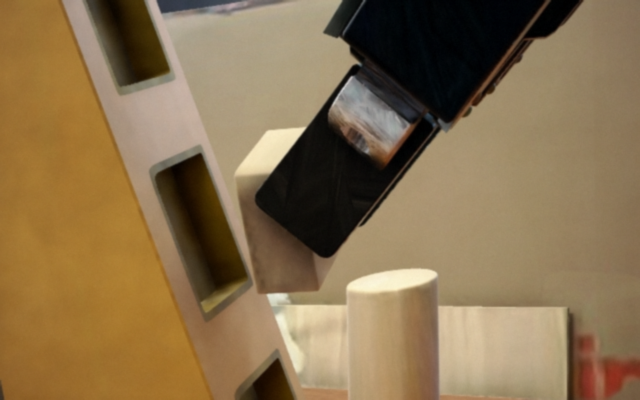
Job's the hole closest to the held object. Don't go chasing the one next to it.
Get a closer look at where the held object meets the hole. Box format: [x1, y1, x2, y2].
[90, 100, 360, 370]
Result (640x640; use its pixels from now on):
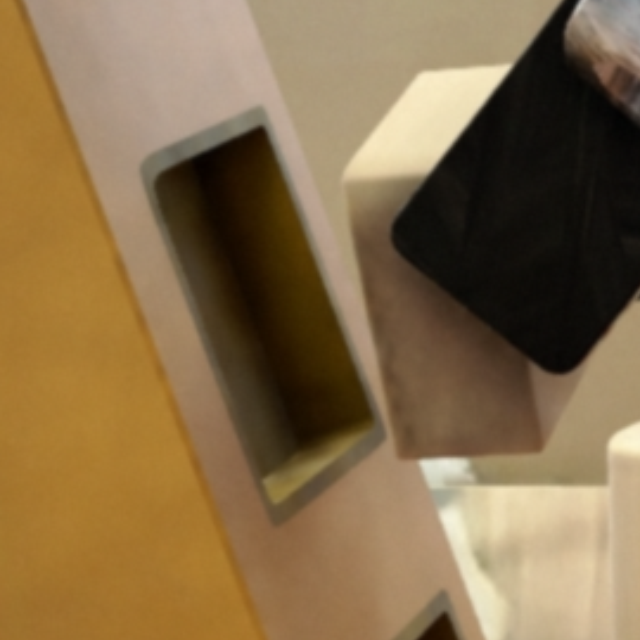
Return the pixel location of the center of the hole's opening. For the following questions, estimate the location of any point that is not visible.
(268, 307)
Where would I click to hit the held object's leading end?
(405, 263)
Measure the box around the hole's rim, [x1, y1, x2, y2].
[147, 123, 377, 507]
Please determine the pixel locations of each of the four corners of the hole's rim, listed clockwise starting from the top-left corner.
(147, 176), (264, 123), (377, 426), (272, 507)
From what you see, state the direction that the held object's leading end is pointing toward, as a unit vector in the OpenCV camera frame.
[-0.96, 0.08, 0.26]
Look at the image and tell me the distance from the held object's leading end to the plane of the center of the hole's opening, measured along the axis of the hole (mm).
15.0
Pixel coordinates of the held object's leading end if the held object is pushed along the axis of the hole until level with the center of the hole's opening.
(268, 310)
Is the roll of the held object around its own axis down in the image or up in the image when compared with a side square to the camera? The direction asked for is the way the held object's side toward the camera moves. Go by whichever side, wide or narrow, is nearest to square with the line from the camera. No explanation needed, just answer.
Down
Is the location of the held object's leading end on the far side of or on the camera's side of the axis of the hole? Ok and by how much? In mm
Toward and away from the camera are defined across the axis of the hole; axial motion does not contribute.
0.2 mm to the camera's side
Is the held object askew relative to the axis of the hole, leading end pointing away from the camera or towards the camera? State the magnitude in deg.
1 deg towards
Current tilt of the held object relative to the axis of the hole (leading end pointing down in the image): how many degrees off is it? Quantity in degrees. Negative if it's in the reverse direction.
-13
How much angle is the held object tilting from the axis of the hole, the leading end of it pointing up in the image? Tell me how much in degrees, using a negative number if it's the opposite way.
13
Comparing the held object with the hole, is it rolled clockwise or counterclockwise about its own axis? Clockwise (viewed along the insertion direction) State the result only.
Counterclockwise
